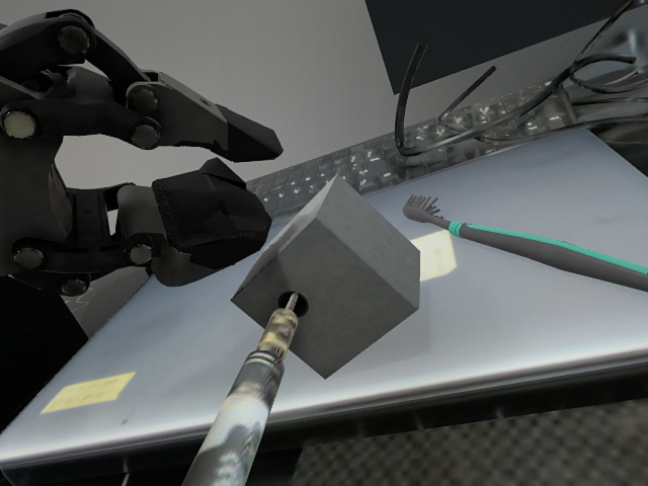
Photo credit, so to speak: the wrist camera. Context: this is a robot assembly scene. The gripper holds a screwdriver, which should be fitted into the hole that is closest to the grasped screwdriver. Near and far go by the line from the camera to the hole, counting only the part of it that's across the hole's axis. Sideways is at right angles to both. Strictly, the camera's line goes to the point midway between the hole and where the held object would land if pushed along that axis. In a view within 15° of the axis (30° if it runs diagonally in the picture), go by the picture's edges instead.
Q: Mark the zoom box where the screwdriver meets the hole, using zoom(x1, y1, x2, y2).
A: zoom(230, 230, 360, 360)
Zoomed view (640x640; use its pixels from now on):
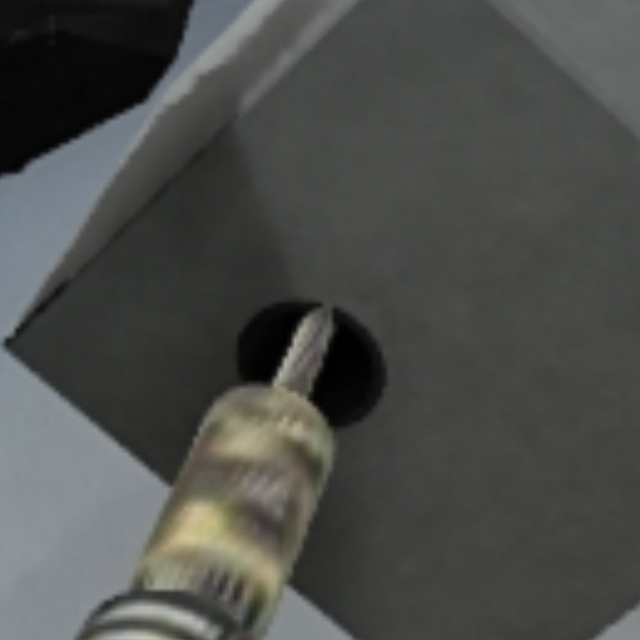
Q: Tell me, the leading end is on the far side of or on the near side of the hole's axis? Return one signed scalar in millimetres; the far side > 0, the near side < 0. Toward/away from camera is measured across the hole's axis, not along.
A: -9
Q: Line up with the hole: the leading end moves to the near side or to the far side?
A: far side
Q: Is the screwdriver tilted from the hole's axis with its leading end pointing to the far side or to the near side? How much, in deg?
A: near side, 1°
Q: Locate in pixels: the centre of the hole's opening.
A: (310, 366)
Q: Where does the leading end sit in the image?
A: (328, 302)
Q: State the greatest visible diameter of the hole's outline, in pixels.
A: 131 px
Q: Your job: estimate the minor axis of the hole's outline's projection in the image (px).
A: 106 px
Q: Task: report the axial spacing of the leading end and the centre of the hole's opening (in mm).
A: 4 mm
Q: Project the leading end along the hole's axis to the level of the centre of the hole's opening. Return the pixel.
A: (339, 278)
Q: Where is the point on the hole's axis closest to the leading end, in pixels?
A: (299, 391)
